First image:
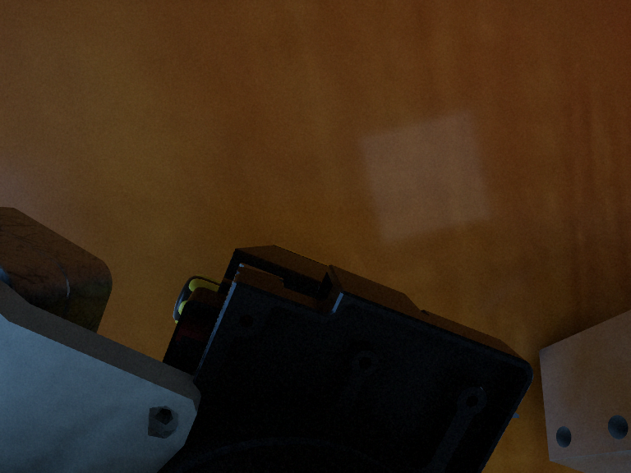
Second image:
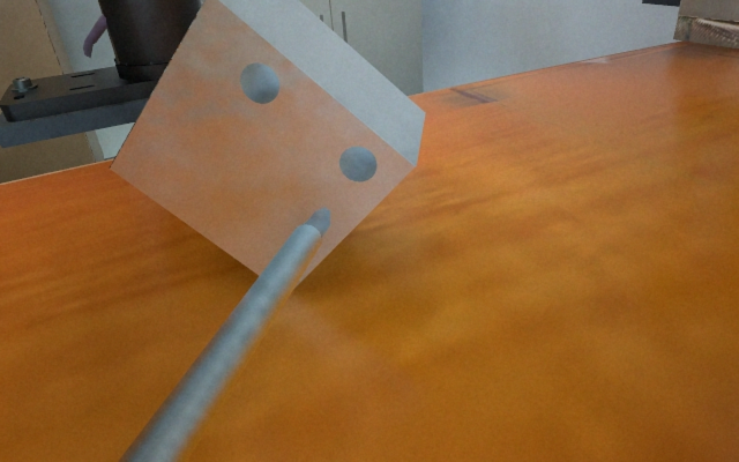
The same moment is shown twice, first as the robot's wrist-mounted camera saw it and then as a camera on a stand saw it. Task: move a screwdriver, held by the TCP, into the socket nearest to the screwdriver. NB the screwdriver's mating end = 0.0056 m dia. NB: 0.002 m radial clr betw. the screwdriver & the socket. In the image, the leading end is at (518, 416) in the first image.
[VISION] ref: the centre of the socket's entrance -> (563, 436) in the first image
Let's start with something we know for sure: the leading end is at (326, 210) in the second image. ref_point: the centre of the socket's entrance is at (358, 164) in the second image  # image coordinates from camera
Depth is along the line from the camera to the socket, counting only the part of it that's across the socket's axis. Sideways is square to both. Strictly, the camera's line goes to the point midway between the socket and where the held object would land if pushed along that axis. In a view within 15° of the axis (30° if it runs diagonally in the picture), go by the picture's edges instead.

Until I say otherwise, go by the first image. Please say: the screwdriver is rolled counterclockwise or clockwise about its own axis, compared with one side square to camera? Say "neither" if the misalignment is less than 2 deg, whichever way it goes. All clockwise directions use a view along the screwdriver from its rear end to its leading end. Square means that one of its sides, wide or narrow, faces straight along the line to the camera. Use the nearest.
Counterclockwise

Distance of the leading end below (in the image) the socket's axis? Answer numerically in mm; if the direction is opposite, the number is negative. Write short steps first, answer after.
Leading end at (518, 416), socket at (563, 436)
Gap along the axis ≈ 25.6 mm
Pushed straight in, it lands at (566, 433)
Its miss has a component of 3.9 px up in the image
Scale that way ≈ 2.19 px/mm
Offset = 3.9 / 2.19 = 1.8 mm
Final answer: -1.8

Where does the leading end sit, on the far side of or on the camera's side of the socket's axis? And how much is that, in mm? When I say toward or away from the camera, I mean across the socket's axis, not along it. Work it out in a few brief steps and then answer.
The first image: leading end at (518, 416), socket at (563, 436)
The second image: leading end at (326, 210), socket at (358, 164)
Let g be the gap along the axis, d the offset away from the first image's camera, and s the offset downward in the first image
s ≈ -1.8 mm
In the first image it looks 18.6 mm out along the axis: 0.77 g + 0.64 d = 18.6
In the second image it looks -2.4 mm across the axis (right is positive): 0.77 d + 0.64 s = -2.4
Solving: g = 25.5 mm, d = -1.6 mm
Final answer: 1.6 mm to the camera's side

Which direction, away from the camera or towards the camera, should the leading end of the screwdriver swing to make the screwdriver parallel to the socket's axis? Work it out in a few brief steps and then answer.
If it were straight, the screwdriver would be seen about 55° from end-on
It's seen about 49° from end-on
Its rear end leans 55 - 49 = 6° towards the camera, so its leading end points away from the camera
Final answer: Towards

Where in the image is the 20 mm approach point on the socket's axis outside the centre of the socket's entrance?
(526, 423)

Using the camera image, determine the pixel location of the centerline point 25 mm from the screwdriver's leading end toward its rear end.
(473, 400)

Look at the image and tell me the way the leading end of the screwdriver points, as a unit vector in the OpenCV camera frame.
[0.92, 0.37, 0.16]

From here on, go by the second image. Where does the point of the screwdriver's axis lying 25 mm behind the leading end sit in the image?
(285, 270)

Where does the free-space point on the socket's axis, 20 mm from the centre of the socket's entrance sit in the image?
(342, 201)

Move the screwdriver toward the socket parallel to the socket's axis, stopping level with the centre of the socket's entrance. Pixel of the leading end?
(348, 161)
